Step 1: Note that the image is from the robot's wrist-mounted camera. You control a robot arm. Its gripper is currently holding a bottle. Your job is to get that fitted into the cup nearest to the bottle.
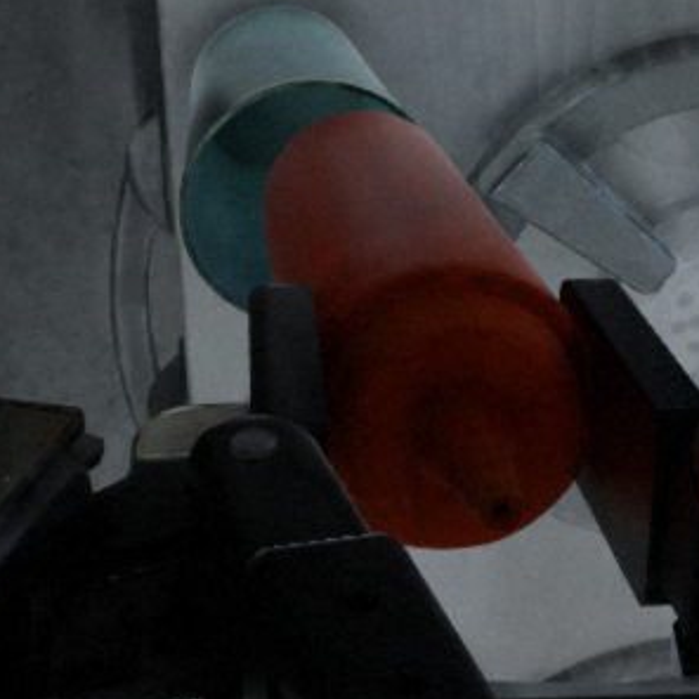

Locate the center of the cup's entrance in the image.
x=311, y=207
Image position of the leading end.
x=359, y=204
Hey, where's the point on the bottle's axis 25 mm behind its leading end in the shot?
x=379, y=249
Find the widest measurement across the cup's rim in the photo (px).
253
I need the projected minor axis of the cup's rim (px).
230
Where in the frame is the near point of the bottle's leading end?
x=330, y=113
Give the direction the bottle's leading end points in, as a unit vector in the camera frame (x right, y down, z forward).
[-0.06, -0.23, 0.97]
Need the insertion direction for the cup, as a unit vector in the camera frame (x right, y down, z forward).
[-0.09, -0.34, 0.94]
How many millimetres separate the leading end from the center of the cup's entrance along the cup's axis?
5.6 mm
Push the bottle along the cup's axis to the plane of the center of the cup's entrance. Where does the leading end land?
x=355, y=192
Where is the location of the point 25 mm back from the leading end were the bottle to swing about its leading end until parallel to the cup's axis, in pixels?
x=382, y=267
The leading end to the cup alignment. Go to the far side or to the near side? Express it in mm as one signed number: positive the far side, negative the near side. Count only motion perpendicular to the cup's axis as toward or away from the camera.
0.3
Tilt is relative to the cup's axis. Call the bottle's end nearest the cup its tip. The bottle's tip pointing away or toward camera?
away
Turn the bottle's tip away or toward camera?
toward
